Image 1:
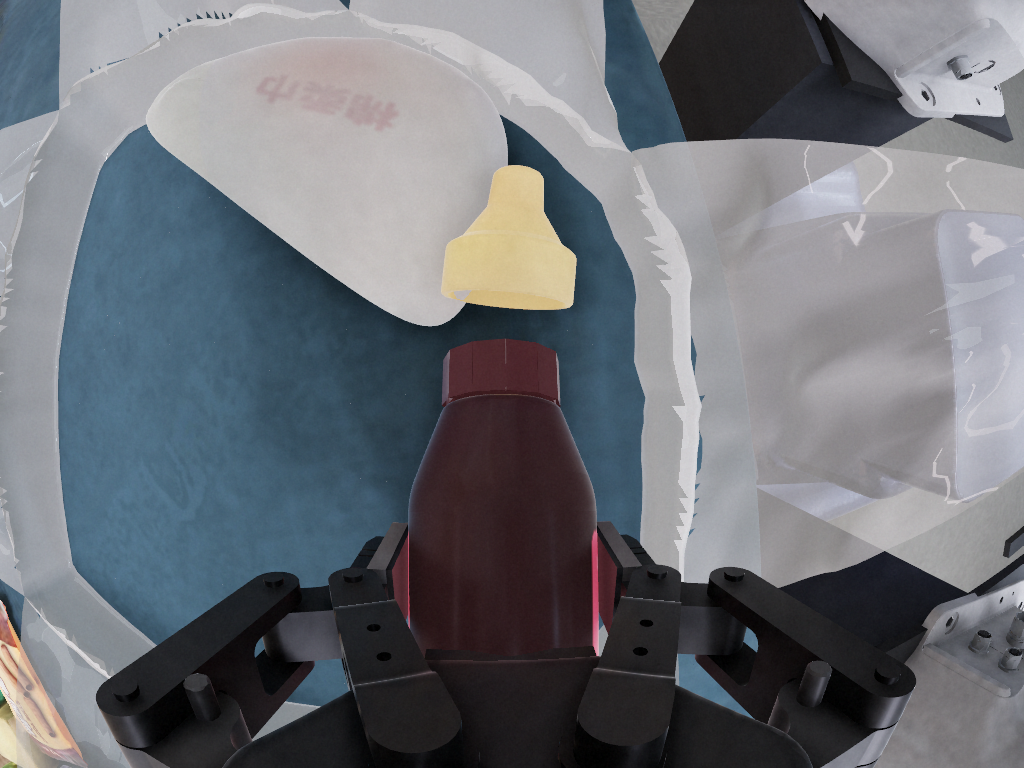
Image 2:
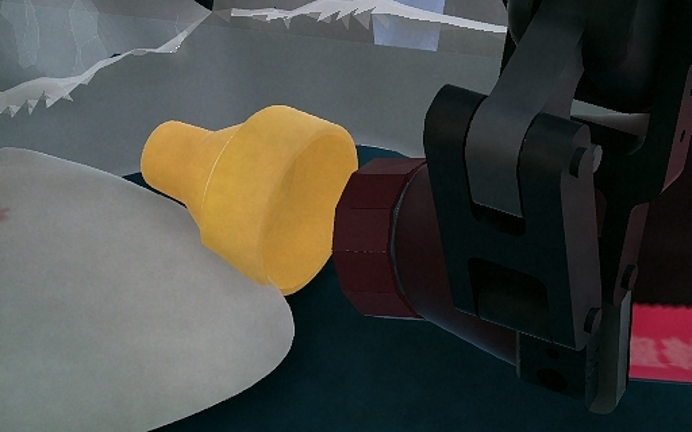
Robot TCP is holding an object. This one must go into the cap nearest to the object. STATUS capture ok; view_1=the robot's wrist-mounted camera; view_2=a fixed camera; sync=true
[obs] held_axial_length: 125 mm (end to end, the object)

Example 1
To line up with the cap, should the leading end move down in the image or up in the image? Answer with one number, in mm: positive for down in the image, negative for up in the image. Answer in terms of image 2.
0.4
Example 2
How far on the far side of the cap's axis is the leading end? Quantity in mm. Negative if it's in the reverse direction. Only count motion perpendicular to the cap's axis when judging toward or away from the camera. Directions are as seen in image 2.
-0.5
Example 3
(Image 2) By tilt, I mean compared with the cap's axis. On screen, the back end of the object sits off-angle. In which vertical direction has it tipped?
Up
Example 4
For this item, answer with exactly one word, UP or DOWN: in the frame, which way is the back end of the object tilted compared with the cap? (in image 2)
UP
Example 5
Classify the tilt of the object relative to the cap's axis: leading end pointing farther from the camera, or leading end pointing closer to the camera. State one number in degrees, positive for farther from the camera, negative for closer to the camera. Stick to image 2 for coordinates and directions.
13
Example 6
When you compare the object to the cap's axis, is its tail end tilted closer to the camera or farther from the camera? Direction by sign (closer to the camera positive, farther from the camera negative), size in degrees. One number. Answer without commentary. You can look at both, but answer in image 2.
13
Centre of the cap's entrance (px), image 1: [506, 300]
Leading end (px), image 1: [501, 360]
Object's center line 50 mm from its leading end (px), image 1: [502, 518]
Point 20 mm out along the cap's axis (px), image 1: [500, 361]
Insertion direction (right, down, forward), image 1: [0.09, -0.99, -0.04]
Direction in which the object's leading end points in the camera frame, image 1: [-0.01, -0.96, 0.29]
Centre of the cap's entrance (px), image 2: [309, 212]
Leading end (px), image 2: [380, 238]
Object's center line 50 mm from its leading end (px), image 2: [568, 244]
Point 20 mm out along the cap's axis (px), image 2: [381, 240]
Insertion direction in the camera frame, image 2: [-0.84, -0.33, 0.44]
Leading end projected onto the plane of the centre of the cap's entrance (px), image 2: [309, 210]
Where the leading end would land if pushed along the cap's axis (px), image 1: [506, 300]
